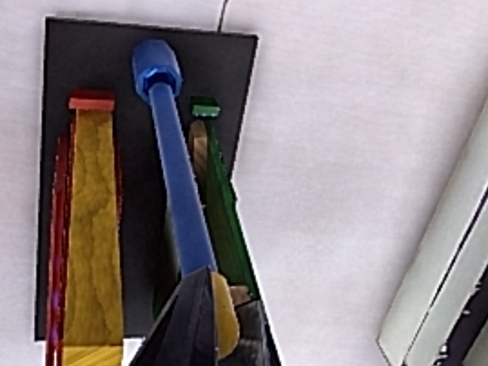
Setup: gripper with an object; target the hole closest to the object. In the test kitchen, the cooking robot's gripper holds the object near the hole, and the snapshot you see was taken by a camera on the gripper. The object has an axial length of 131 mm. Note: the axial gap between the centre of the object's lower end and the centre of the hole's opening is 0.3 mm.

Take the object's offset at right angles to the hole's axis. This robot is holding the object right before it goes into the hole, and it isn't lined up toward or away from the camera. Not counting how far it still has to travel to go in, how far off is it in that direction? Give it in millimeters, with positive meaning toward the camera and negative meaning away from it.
-1.8 mm
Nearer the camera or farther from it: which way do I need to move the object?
Nearer the camera.
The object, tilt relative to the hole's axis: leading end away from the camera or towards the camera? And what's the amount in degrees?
towards, 1°
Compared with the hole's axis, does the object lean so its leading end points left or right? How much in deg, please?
0°
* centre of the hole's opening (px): (159, 85)
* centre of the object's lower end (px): (159, 89)
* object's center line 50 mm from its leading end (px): (173, 154)
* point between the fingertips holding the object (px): (218, 286)
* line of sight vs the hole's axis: 25°
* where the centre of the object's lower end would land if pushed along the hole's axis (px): (159, 89)
